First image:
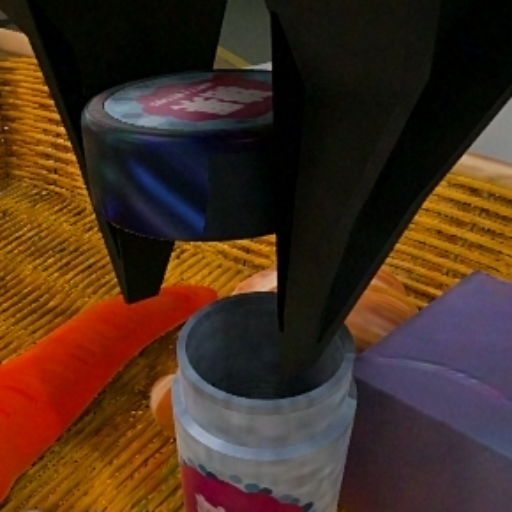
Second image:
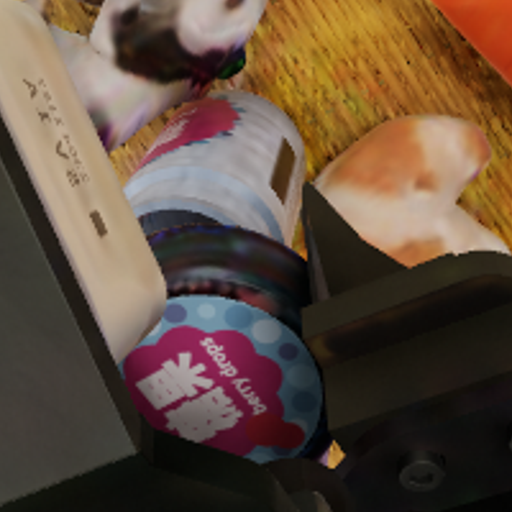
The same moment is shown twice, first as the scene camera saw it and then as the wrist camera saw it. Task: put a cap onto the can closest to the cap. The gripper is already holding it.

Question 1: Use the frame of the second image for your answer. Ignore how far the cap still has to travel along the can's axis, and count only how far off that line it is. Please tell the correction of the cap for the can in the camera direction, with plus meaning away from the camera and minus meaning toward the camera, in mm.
+10.1 mm
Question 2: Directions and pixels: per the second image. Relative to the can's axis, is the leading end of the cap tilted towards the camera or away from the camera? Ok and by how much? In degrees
0°
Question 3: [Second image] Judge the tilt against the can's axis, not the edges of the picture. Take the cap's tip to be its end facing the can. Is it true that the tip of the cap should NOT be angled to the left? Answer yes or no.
yes
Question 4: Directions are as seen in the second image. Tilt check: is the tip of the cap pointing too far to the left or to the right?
left
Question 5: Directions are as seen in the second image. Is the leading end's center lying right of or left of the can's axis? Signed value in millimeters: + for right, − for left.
+10.0
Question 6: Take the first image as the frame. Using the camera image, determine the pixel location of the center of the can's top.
(264, 343)
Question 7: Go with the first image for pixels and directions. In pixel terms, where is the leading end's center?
(215, 189)
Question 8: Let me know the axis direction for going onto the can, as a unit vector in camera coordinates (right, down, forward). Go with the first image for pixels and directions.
[0.05, 0.70, 0.72]
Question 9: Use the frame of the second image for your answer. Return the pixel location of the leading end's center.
(211, 339)
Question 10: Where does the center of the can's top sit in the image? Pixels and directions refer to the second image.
(180, 282)
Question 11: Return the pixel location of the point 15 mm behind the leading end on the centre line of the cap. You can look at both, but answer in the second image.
(205, 387)
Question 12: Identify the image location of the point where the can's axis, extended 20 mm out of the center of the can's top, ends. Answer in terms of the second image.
(160, 329)
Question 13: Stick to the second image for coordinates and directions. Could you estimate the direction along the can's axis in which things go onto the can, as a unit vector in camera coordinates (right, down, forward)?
[0.20, -0.35, 0.91]
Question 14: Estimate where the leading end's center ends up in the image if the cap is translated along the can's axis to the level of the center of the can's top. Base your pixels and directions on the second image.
(236, 261)
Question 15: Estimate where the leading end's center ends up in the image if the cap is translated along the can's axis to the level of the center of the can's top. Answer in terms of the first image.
(219, 317)
